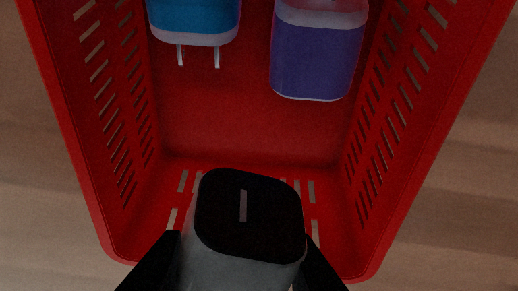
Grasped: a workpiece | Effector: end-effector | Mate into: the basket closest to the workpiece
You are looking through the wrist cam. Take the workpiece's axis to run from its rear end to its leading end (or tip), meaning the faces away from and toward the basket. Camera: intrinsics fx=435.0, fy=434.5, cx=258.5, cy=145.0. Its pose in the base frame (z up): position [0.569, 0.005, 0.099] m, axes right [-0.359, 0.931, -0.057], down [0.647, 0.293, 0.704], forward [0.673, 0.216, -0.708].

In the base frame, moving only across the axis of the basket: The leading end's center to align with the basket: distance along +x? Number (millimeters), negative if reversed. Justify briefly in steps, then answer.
Move right ≈ 1.0 mm, along [-0.27, 0.96, 0.00]
Move farther from the camera ≈ -9.4 mm, along [0.96, 0.27, 0.00]
x: 1.0 × -0.27 + -9.4 × 0.96 = -9.3 mm
=> -9.3
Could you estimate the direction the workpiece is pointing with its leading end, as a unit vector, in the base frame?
[0.15, -0.01, -0.99]
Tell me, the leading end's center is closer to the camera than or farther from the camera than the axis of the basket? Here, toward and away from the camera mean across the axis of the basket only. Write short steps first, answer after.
Leading end at (237, 209), basket at (246, 158)
Gap along the axis ≈ 12.1 mm
Pushed straight in, it lands at (241, 178)
Its miss has a component of 20.4 px farther from the camera
Scale that way ≈ 2.18 px/mm
Offset = 20.4 / 2.18 = 9.4 mm
=> Farther
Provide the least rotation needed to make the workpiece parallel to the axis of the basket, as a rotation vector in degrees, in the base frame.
[1, 8, 0]
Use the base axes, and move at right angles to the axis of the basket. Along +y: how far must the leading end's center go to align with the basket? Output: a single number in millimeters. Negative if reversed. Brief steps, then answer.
Move right ≈ 1.0 mm, along [-0.27, 0.96, 0.00]
Move farther from the camera ≈ -9.4 mm, along [0.96, 0.27, 0.00]
y: 1.0 × 0.96 + -9.4 × 0.27 = -1.6 mm
=> -1.6
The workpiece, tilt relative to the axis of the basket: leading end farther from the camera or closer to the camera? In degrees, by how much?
8 degrees farther
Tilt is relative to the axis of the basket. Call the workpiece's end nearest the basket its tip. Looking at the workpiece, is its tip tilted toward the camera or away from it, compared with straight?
away
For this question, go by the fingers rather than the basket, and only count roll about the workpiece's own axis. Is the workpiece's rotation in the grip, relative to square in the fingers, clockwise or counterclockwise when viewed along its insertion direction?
Clockwise
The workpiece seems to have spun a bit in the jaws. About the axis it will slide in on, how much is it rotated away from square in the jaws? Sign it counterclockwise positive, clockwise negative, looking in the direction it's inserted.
-14°
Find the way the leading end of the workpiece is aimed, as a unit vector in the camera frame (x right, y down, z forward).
[-0.01, -0.60, 0.80]
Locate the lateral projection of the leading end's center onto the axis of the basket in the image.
(243, 189)
